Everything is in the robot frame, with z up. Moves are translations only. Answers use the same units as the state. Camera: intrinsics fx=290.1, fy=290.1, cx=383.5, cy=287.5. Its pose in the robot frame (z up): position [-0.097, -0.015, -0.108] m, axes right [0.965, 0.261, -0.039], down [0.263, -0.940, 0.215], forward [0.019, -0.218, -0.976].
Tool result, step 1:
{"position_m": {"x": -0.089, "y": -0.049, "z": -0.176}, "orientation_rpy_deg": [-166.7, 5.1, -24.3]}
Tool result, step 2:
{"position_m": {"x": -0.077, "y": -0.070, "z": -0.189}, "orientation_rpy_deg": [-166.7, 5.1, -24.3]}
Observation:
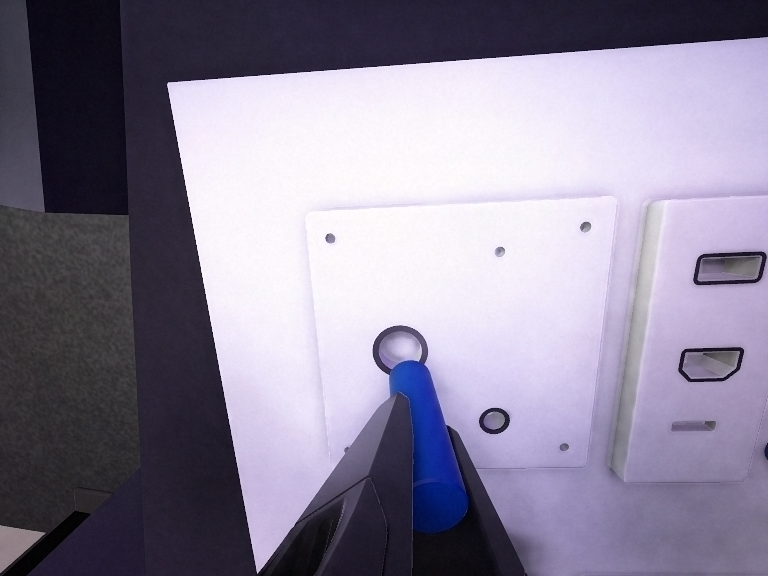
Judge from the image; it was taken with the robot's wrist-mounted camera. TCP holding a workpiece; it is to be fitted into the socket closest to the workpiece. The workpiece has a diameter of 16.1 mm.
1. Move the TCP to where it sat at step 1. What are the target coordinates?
{"x": -0.089, "y": -0.049, "z": -0.176}
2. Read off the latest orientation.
[-166.7, 5.1, -24.3]
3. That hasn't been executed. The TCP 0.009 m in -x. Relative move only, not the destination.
{"x": -0.009, "y": 0.000, "z": 0.000}
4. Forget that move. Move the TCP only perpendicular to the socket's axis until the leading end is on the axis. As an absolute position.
{"x": -0.083, "y": -0.063, "z": -0.189}
